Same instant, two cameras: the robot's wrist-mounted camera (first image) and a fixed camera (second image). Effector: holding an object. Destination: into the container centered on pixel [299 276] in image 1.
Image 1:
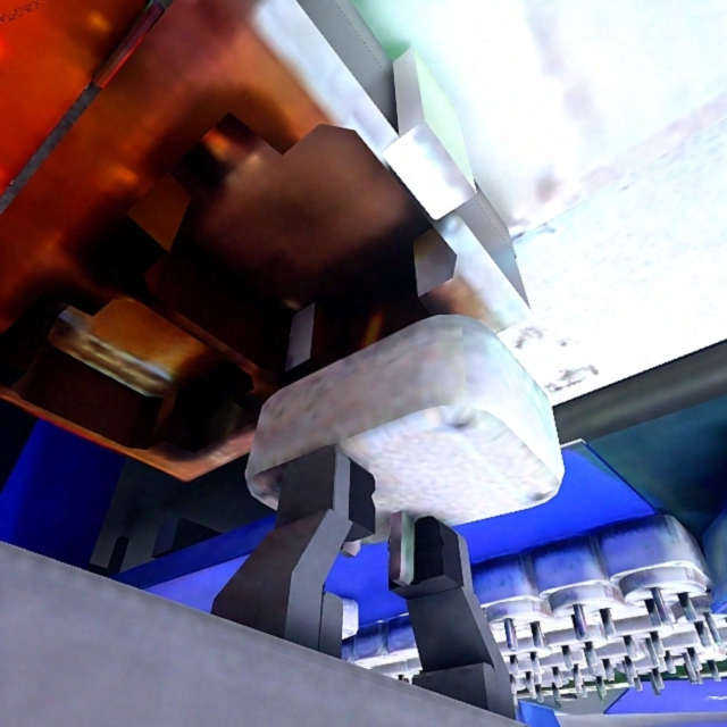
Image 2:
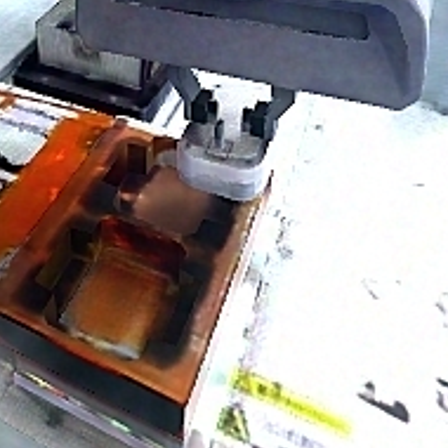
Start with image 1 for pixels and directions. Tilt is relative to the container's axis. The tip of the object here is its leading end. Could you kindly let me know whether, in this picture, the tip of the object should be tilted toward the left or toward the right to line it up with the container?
The tip should be tilted toward the left.

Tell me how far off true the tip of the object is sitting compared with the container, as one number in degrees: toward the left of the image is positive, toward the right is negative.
-4.1°

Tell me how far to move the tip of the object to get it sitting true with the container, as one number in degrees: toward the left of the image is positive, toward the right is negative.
4.1°

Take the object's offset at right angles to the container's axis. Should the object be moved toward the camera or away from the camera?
toward the camera

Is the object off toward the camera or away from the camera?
away from the camera

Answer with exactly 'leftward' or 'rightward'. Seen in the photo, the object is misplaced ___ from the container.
rightward
